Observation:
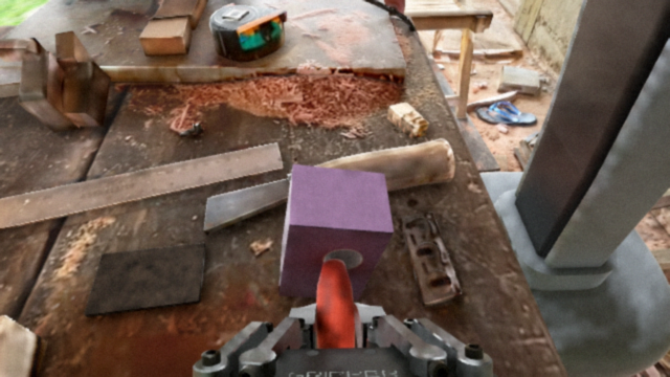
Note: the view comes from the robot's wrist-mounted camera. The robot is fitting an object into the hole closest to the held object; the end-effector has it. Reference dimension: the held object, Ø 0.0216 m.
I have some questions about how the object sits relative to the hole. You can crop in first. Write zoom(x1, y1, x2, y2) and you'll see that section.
zoom(270, 220, 410, 360)
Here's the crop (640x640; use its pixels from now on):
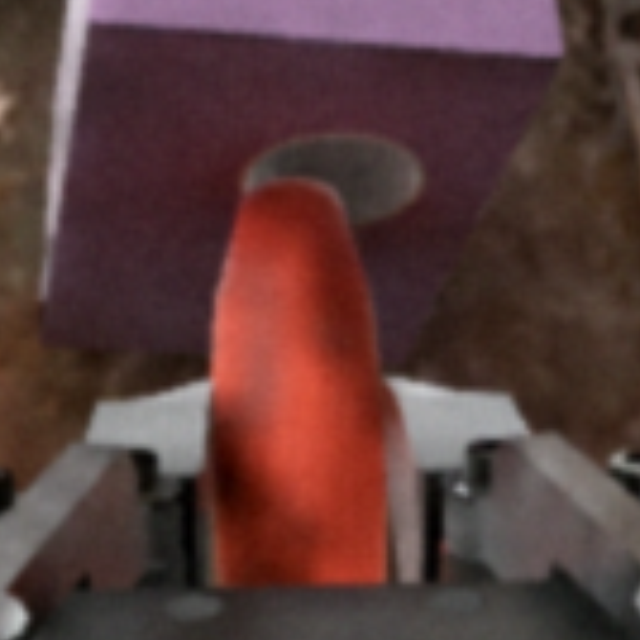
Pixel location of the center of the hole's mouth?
(332, 183)
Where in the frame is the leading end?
(290, 202)
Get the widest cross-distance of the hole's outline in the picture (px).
176 px
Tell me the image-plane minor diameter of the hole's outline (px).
88 px
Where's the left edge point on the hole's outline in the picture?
(244, 186)
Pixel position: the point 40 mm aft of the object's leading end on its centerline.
(299, 489)
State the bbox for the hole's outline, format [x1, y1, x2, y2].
[244, 136, 419, 225]
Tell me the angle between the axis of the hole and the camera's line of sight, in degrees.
60.3°
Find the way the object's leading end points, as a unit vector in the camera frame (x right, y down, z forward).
[-0.03, -0.76, 0.65]
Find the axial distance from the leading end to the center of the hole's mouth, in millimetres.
2.8 mm
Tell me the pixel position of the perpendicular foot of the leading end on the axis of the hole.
(332, 200)
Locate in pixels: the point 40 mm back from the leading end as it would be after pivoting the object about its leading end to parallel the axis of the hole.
(300, 490)
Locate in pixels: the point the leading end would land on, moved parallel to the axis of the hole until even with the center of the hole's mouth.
(290, 184)
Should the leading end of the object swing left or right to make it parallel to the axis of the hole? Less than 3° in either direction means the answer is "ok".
ok
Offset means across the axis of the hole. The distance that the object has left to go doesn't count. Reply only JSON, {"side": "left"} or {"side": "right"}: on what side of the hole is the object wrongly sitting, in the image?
{"side": "left"}
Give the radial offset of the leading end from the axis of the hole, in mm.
5.9 mm
